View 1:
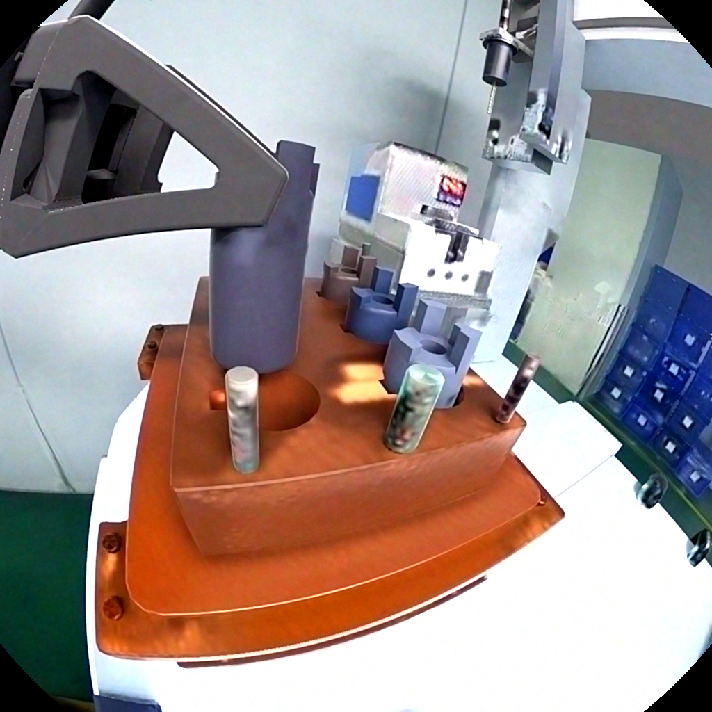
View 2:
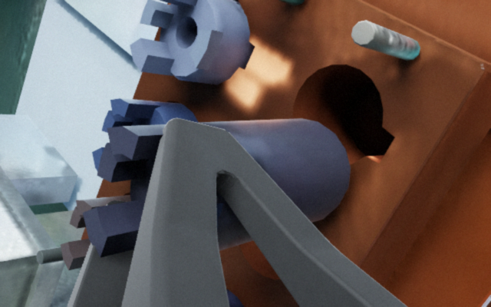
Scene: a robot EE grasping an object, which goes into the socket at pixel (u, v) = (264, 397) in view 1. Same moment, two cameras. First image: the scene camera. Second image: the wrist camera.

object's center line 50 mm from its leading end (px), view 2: [170, 194]
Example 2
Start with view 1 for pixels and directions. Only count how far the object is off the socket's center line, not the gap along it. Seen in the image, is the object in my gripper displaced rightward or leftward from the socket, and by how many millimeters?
Leftward, 3.7 mm
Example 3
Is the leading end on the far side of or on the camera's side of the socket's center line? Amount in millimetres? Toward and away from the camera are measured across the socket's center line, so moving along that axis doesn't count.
far side, 16.1 mm
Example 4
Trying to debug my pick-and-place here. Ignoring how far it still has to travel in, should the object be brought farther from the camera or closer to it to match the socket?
Closer
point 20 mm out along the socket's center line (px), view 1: [266, 337]
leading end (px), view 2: [307, 170]
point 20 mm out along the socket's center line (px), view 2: [301, 115]
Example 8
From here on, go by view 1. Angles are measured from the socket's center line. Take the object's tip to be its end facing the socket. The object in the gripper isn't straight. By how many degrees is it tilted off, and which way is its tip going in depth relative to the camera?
4°, tip toward the camera
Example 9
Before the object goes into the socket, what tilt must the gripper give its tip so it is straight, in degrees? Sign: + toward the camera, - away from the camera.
-4°
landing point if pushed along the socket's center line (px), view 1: [253, 366]
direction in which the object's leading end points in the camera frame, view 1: [-0.16, 0.88, 0.44]
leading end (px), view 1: [253, 351]
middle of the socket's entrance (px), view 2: [341, 118]
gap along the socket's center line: 5.9 mm
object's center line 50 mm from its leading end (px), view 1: [264, 190]
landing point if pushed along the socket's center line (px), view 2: [318, 169]
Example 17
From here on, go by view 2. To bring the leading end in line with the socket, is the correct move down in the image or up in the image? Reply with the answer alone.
up
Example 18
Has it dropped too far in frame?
Yes
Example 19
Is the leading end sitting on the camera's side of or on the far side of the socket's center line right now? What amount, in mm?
far side, 7.4 mm
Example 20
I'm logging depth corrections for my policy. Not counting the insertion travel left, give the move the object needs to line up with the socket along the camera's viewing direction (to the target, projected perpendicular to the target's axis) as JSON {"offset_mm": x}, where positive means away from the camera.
{"offset_mm": -7.4}
